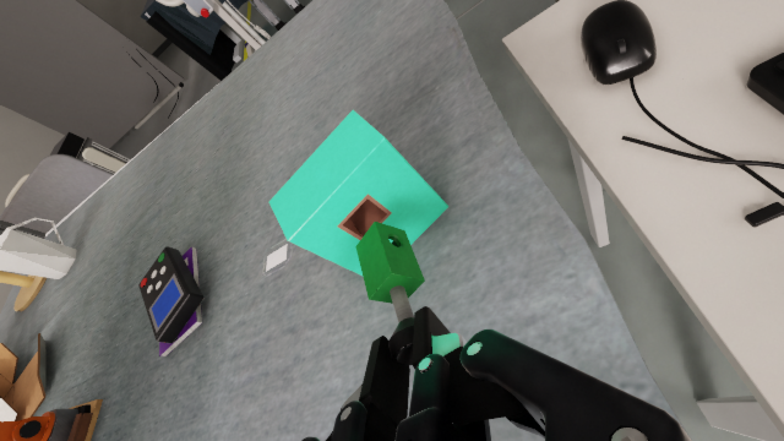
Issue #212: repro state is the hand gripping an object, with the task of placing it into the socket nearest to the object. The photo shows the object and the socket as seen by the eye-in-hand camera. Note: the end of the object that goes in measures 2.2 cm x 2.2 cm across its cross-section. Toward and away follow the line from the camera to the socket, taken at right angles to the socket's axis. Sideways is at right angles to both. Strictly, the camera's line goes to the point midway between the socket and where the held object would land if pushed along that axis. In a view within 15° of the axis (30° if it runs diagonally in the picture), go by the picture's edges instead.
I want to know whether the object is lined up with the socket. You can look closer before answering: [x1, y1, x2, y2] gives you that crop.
[290, 160, 500, 370]
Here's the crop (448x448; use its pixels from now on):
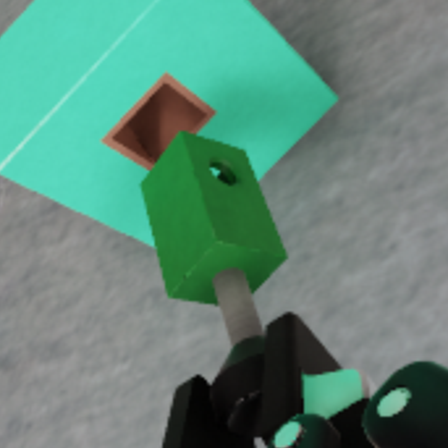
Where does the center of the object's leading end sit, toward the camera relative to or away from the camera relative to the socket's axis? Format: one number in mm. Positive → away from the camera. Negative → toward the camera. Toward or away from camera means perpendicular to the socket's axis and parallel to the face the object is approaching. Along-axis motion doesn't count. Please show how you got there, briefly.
Leading end at (192, 166), socket at (161, 126)
Gap along the axis ≈ 21.4 mm
Pushed straight in, it lands at (158, 122)
Its miss has a component of 4.2 px toward the camera
Scale that way ≈ 2.32 px/mm
Offset = 4.2 / 2.32 = 1.8 mm
So: -1.8
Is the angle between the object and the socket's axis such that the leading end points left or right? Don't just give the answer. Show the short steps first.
Leading end at (192, 166)
50 mm back along its center line: (241, 320)
If it were straight, that would be at (293, 297)
The difference has a component of 55.0 px left
At about 4.32 px/mm, that's 55.0 / 4.32 = 12.7 mm
Its rear end leans asin(12.7 / 50) = 15° that way, so its leading end points right
So: right
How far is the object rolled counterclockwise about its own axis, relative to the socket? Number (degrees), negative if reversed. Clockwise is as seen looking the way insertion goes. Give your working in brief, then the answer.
Across its leading end, its midline runs from (159, 157) to (224, 175)
Matched to the socket, that would run from (168, 148) to (215, 183)
So it's rolled about 20° counterclockwise
So: 20
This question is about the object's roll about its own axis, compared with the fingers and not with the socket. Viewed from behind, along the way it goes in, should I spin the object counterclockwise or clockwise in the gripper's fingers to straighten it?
clockwise
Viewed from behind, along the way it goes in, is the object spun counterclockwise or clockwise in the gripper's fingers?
counterclockwise
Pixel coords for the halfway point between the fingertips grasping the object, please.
(262, 380)
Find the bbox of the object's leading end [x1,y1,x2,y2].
[139, 129, 245, 200]
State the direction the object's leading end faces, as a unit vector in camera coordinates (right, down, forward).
[-0.25, -0.67, 0.70]
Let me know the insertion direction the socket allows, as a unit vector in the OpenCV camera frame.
[-0.49, -0.58, 0.65]
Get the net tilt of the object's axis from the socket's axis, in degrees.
15
